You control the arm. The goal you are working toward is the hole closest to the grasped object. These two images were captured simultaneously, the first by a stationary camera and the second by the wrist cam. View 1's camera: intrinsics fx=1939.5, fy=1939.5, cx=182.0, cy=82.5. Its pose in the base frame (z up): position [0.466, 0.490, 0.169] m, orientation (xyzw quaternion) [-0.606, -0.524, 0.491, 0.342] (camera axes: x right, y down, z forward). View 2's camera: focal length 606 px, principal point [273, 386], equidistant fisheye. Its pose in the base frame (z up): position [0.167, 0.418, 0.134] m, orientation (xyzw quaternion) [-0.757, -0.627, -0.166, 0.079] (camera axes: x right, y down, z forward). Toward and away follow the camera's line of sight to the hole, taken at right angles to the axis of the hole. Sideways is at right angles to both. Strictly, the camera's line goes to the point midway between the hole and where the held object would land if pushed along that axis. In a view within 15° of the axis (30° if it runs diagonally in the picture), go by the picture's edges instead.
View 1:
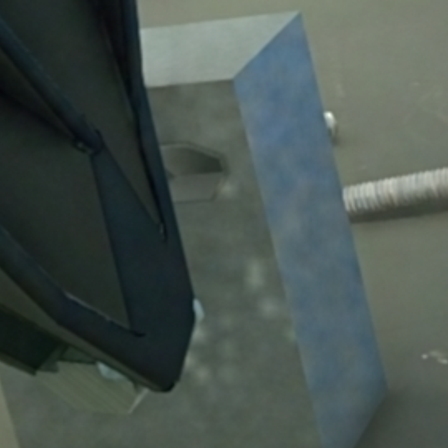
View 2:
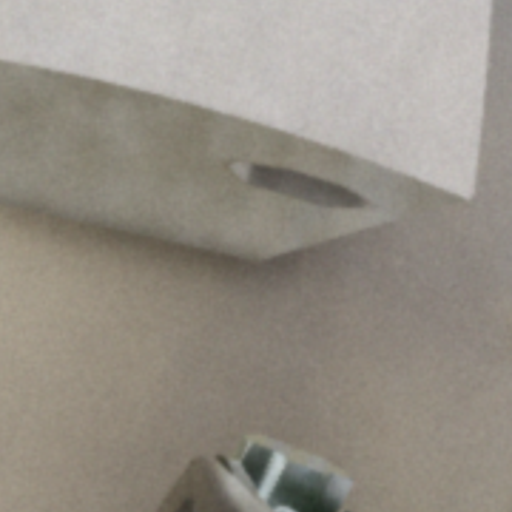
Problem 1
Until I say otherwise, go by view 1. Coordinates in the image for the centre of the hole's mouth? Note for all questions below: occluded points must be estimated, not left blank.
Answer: [172, 173]
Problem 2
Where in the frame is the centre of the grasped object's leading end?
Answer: [155, 307]
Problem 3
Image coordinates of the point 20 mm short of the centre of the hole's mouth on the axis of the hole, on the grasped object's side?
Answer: [124, 222]
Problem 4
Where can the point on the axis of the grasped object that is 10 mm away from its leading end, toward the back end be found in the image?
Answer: [121, 347]
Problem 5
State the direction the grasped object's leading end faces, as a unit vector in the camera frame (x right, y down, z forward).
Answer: [0.51, -0.53, 0.68]
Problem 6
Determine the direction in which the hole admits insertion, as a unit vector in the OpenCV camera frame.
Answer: [0.38, -0.36, 0.85]
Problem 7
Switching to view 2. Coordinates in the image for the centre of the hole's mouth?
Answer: [300, 186]
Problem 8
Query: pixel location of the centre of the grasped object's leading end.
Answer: [299, 455]
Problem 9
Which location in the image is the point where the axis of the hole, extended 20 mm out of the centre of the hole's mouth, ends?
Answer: [272, 335]
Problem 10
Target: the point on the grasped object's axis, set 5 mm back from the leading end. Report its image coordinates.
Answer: [284, 484]
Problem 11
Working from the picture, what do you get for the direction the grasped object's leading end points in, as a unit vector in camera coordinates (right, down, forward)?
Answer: [0.43, -0.90, -0.12]
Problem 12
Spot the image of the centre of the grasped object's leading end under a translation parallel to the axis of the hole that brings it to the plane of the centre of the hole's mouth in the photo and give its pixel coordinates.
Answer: [343, 218]
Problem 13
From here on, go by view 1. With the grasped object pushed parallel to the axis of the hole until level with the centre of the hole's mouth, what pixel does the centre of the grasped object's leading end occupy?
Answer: [238, 211]
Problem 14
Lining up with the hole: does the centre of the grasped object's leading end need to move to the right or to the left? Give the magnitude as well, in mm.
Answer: 12.7 mm left
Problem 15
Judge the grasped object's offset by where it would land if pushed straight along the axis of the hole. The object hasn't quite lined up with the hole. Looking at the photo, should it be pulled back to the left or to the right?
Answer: It should be pulled back to the left.
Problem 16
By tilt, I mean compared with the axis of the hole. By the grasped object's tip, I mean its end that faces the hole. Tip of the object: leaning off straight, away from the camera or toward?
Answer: Toward
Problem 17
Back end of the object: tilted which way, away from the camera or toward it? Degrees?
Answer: Away from the camera, 16°
